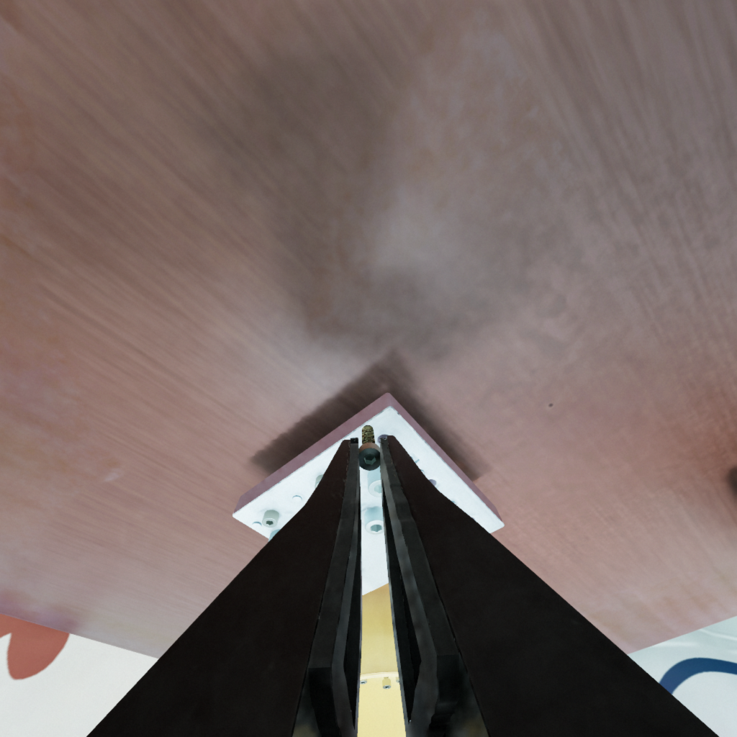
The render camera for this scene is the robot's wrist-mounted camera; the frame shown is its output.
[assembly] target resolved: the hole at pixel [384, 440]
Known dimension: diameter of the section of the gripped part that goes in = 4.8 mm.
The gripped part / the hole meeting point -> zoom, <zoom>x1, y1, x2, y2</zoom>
<zoom>290, 380, 440, 530</zoom>
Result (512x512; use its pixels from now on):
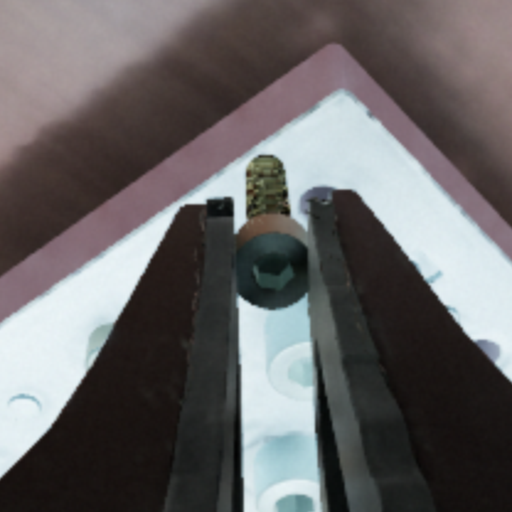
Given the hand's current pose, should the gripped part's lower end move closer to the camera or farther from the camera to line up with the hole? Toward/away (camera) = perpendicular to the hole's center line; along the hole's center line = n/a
Farther
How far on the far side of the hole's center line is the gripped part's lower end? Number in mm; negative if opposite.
-16.5
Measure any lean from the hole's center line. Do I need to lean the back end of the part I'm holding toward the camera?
No.
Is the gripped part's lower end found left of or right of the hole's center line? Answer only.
Left
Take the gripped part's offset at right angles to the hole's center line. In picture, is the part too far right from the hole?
No
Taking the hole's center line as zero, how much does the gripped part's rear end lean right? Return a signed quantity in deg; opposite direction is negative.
1.4
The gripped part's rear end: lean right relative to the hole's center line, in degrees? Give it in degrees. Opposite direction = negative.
1.4
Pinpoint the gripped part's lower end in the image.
(264, 168)
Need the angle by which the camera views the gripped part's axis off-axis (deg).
23.3 degrees
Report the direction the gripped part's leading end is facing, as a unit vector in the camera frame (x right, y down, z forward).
[-0.04, -0.19, 0.98]
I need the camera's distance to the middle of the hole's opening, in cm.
14.0 cm
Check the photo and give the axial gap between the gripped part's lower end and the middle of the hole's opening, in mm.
11.3 mm
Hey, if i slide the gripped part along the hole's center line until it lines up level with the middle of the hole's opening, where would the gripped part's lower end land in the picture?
(261, 113)
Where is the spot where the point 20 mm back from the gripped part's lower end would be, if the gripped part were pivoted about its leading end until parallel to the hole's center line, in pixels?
(271, 293)
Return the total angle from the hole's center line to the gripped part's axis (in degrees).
15.6 degrees
